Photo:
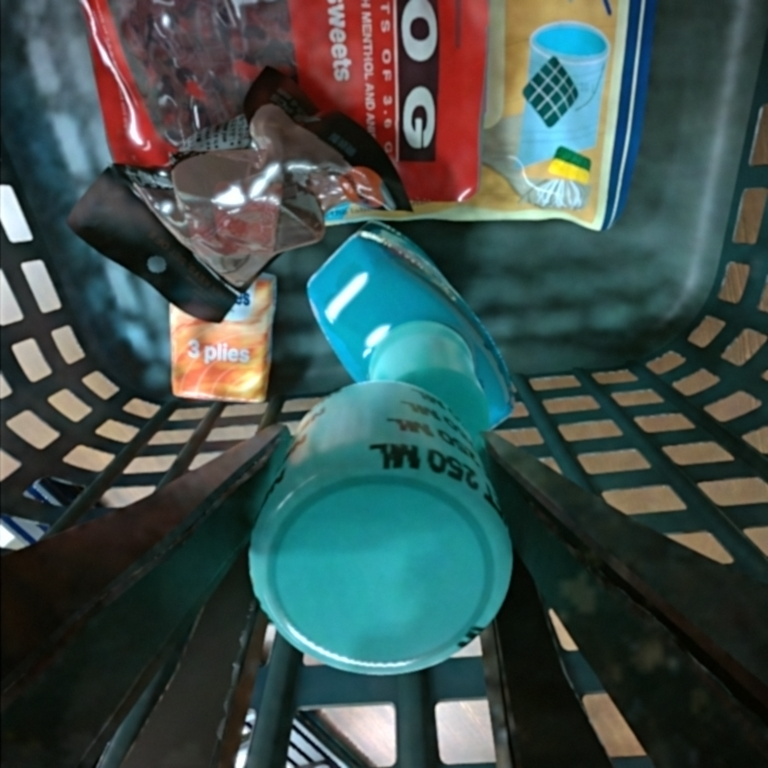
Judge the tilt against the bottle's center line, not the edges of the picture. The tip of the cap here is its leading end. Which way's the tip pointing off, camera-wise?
Away from the camera.
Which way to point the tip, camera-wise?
Toward the camera.
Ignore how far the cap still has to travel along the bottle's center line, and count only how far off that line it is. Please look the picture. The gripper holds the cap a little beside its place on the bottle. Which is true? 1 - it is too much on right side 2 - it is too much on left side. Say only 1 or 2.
2
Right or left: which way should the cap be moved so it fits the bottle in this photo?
right
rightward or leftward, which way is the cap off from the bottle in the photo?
leftward
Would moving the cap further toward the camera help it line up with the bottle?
Yes
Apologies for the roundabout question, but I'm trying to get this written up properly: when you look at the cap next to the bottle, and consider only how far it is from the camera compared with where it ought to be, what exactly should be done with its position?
Move it closer to the camera
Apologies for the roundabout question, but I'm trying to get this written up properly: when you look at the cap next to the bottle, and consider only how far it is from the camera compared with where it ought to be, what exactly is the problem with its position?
It's too far from the camera
